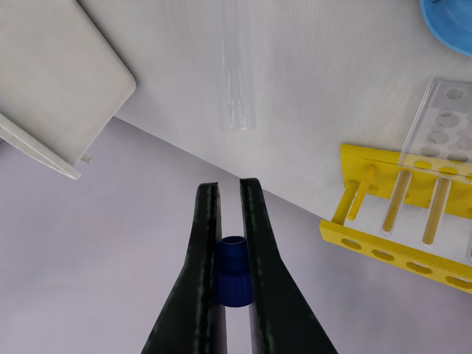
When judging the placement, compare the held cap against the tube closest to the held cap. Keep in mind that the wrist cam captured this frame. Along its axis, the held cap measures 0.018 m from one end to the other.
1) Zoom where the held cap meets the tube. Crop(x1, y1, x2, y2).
crop(30, 94, 290, 354)
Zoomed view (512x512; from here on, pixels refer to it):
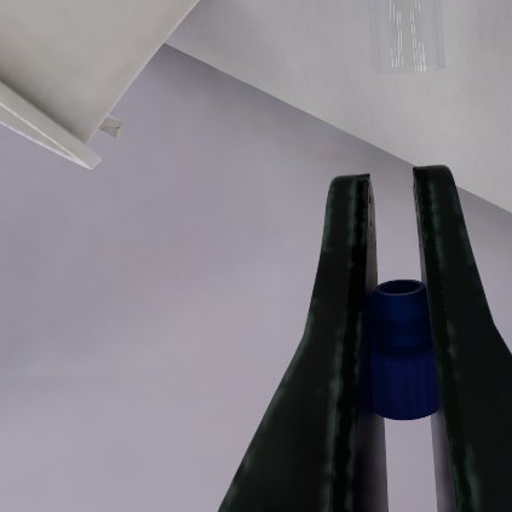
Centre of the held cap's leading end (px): (399, 287)
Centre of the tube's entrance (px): (409, 69)
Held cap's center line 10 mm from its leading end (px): (404, 350)
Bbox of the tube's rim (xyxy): [378, 65, 440, 72]
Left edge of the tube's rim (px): (377, 71)
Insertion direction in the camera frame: [-0.07, -0.99, -0.08]
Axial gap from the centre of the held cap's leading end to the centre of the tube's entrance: 33 mm
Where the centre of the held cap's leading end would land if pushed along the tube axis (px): (384, 65)
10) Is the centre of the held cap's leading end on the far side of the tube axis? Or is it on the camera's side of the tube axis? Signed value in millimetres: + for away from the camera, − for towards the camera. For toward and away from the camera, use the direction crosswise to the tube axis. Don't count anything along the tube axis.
-8
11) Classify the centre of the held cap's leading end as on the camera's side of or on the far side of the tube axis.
Camera's side
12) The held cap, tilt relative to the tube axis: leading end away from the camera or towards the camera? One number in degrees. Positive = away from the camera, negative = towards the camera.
-1
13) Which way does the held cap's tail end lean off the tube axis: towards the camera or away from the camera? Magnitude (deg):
1° away
